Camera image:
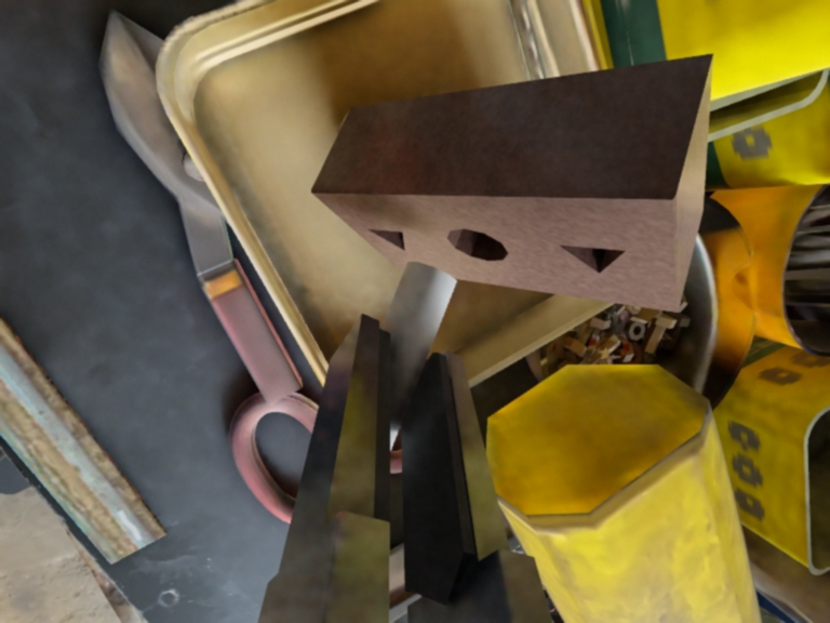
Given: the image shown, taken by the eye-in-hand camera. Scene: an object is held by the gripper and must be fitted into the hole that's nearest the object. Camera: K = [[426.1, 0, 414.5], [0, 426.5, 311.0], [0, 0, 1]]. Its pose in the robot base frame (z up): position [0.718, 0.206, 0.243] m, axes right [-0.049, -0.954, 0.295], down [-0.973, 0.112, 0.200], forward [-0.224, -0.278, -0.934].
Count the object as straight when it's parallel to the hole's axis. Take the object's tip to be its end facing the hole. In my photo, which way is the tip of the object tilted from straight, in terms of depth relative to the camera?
Toward the camera
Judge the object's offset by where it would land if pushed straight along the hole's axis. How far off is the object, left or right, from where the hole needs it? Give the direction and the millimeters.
8 mm left
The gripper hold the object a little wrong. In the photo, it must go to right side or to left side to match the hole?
Right side
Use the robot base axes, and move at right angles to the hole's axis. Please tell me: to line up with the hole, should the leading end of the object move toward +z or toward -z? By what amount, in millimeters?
+z, 2 mm
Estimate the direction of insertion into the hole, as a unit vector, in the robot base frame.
[0.82, -0.50, -0.28]
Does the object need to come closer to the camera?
No.
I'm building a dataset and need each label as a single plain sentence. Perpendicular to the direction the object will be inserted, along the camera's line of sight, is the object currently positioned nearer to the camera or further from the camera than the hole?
It is positioned nearer to the camera.
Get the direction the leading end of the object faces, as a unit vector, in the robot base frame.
[0.85, -0.49, -0.20]
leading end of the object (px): (431, 273)
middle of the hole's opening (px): (477, 245)
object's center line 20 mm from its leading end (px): (399, 355)
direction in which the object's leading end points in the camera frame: [0.37, -0.92, 0.13]
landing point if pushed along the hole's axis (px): (447, 232)
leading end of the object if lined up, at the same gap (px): (461, 286)
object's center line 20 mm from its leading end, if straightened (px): (399, 354)
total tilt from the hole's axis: 5.1 degrees
